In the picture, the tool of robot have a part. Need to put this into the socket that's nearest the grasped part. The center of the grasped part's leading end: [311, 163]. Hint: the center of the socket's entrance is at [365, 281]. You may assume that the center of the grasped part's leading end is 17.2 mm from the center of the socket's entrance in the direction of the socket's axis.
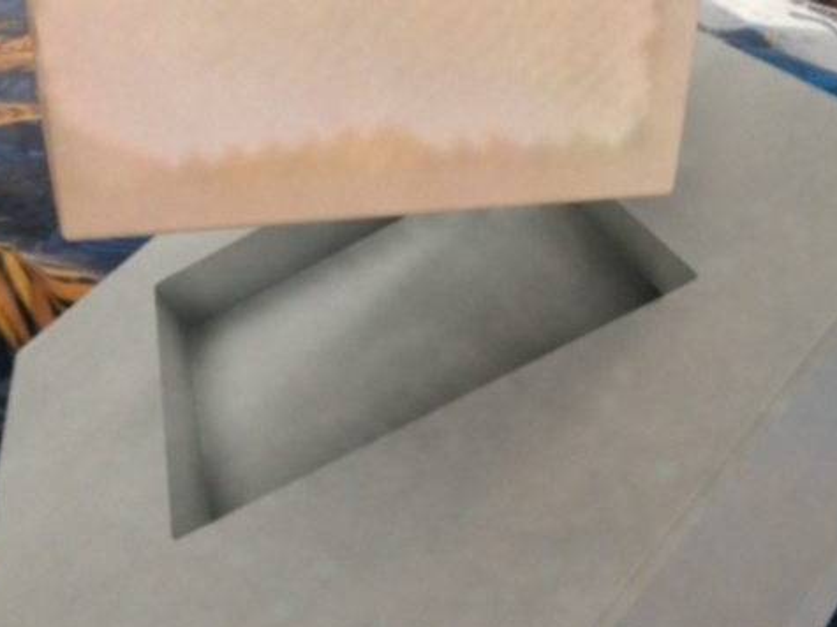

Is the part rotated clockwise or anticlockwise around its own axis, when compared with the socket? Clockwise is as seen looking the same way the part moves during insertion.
anticlockwise
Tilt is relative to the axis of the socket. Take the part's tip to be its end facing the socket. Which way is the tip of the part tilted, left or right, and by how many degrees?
Left, 26.9 degrees
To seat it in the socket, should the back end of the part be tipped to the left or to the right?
left
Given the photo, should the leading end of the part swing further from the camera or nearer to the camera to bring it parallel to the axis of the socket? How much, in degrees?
11.0° further
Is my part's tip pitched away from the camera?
No.
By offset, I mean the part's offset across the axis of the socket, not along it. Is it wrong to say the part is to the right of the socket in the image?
No
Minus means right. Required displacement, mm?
0.8 mm
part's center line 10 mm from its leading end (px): [309, 74]
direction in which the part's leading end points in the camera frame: [0.00, 0.90, 0.43]
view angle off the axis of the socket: 60.1°
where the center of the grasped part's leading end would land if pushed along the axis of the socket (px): [368, 275]
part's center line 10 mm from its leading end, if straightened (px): [272, 88]
